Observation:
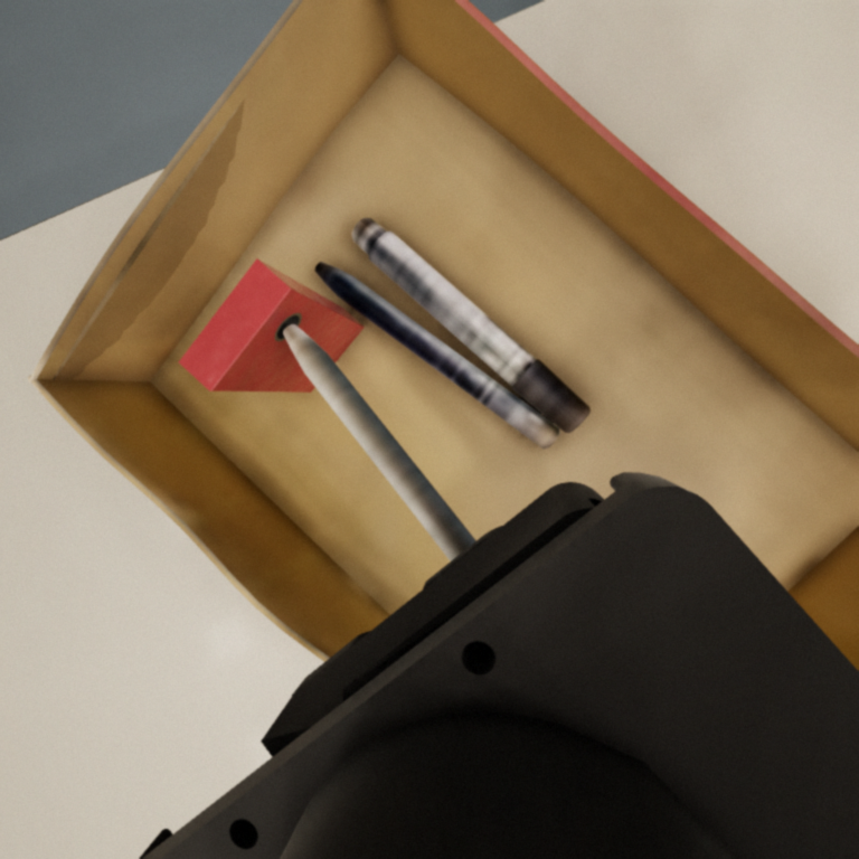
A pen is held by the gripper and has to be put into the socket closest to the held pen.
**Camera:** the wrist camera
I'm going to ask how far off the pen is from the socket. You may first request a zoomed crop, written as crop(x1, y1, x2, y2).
crop(250, 280, 370, 400)
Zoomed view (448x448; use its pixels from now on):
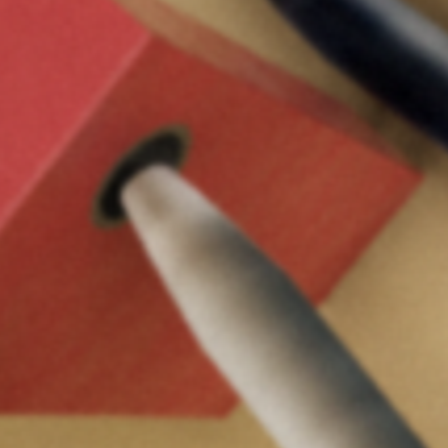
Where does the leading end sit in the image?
[146, 186]
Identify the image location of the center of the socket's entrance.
[141, 177]
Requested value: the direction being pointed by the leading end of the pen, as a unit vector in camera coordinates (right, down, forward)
[-0.62, -0.76, 0.18]
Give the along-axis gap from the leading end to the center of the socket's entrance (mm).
2.5 mm
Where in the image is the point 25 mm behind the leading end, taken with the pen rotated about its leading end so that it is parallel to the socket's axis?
[333, 352]
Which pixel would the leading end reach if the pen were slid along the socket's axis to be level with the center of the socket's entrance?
[128, 169]
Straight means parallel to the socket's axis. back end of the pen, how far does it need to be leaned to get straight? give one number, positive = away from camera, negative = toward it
+7°
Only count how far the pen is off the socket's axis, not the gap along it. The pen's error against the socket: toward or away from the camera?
Toward
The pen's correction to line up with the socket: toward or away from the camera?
Away
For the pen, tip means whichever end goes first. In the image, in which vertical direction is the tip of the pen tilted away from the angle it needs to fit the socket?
Up
